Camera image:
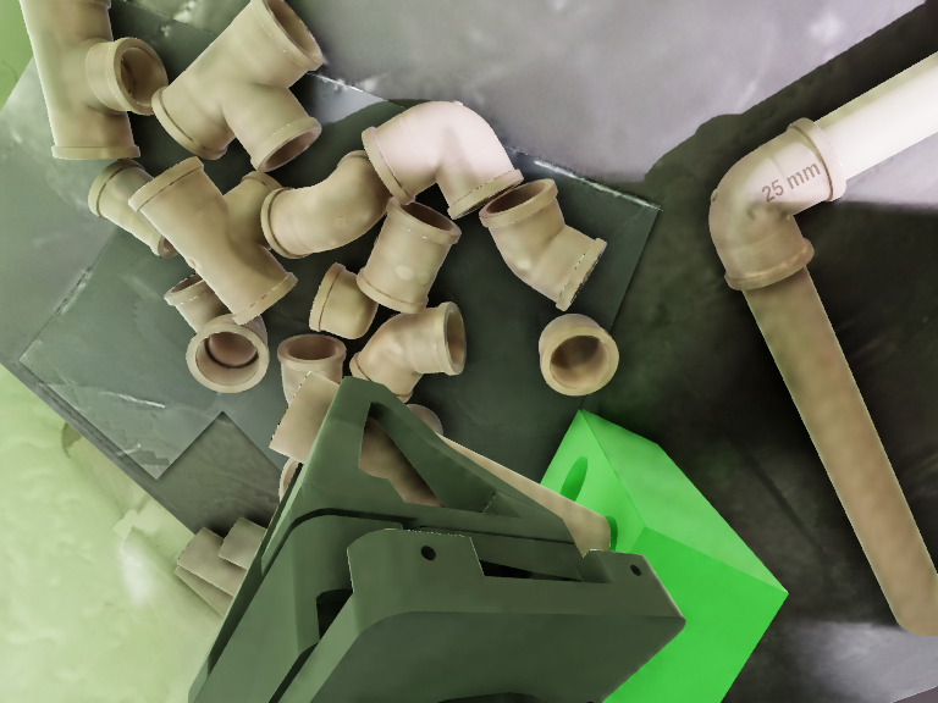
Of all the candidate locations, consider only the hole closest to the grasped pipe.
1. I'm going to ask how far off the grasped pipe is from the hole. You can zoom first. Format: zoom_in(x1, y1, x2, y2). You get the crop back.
zoom_in(320, 380, 640, 700)
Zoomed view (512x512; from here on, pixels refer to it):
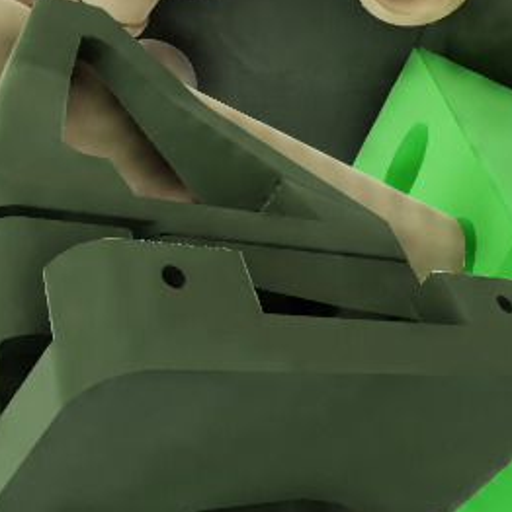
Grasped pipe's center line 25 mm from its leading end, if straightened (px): (321, 225)
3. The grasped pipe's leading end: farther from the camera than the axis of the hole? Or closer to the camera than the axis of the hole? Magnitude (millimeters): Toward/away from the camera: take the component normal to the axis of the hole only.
1.6 mm farther
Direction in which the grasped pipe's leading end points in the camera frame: [0.87, 0.46, 0.17]
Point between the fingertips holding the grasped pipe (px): (41, 55)
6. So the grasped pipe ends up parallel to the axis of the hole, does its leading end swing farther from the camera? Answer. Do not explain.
No
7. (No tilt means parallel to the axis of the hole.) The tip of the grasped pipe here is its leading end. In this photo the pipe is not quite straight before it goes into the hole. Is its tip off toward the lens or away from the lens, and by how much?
Away from the lens, 9°
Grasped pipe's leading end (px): (428, 275)
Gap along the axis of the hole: 2.5 mm
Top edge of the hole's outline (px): (465, 217)
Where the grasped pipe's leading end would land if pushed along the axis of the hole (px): (438, 280)
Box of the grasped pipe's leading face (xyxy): [393, 216, 466, 337]
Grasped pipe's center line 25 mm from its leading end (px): (327, 226)
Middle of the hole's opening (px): (440, 283)
